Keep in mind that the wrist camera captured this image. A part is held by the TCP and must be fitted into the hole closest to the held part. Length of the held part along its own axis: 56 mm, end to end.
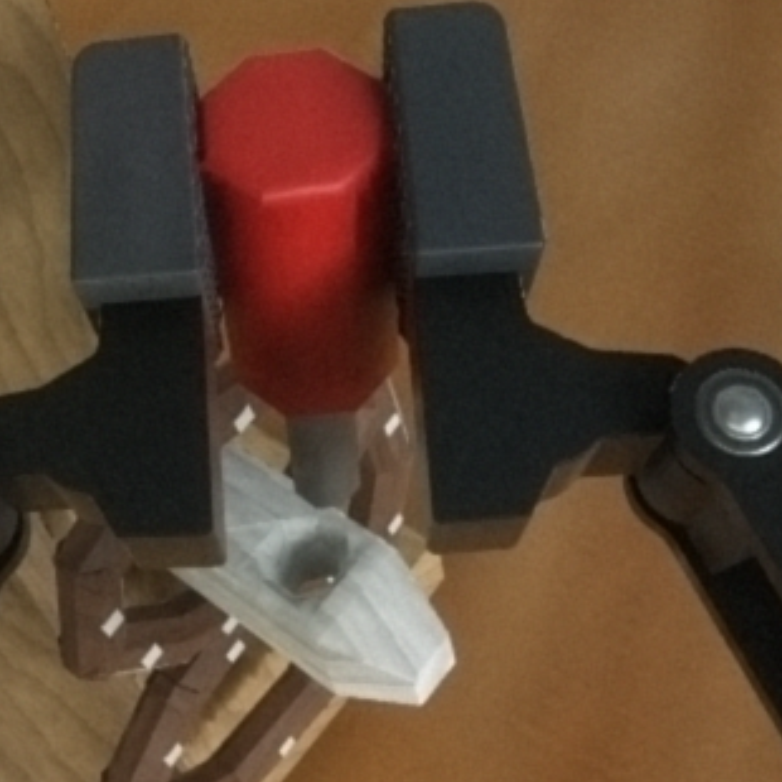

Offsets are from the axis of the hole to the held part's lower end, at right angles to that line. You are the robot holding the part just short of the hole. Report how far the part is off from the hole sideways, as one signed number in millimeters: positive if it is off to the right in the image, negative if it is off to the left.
+4 mm
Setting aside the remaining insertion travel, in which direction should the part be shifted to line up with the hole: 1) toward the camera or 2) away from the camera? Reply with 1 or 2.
2
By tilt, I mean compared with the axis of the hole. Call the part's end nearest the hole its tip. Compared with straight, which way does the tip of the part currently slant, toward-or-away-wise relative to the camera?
Away from the camera
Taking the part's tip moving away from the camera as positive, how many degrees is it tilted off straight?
6°
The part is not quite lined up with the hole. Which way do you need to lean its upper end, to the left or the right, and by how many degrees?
To the left, 5°
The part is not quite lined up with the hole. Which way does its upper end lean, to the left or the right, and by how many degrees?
To the right, 5°
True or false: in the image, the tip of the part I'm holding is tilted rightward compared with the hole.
False
